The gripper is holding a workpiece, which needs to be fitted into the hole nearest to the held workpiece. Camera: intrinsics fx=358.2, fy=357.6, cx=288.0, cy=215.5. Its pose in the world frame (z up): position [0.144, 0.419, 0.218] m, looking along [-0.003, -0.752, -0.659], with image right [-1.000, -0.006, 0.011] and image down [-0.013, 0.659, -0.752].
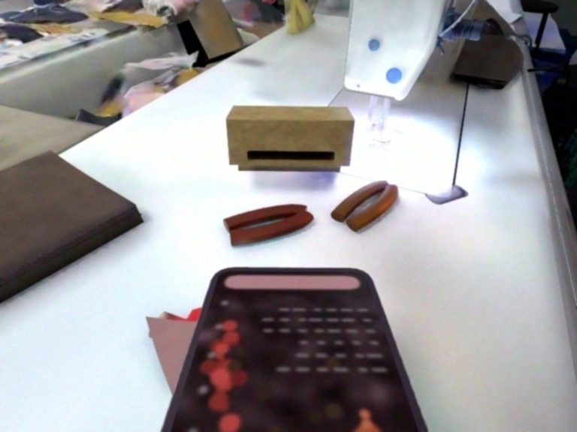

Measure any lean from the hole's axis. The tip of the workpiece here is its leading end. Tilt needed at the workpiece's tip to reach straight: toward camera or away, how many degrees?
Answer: Toward, 5°
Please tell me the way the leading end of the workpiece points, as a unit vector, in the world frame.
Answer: [0.00, -0.96, -0.28]
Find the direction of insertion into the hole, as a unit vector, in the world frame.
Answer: [0.00, -0.98, -0.20]
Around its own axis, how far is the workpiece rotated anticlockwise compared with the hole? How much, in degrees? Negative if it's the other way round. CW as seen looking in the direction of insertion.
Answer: 0
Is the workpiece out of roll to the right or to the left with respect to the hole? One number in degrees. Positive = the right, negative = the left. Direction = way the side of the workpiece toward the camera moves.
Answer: 0
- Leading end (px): (291,272)
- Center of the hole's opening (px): (290,156)
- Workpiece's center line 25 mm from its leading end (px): (292,305)
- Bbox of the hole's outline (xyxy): [247, 150, 334, 162]
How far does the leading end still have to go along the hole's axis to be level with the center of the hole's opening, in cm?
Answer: Can't tell exactly at this size: roughly 14.70 to 18.10 cm. A closer look would help.
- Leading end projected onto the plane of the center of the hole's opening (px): (290,156)
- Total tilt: 5 degrees
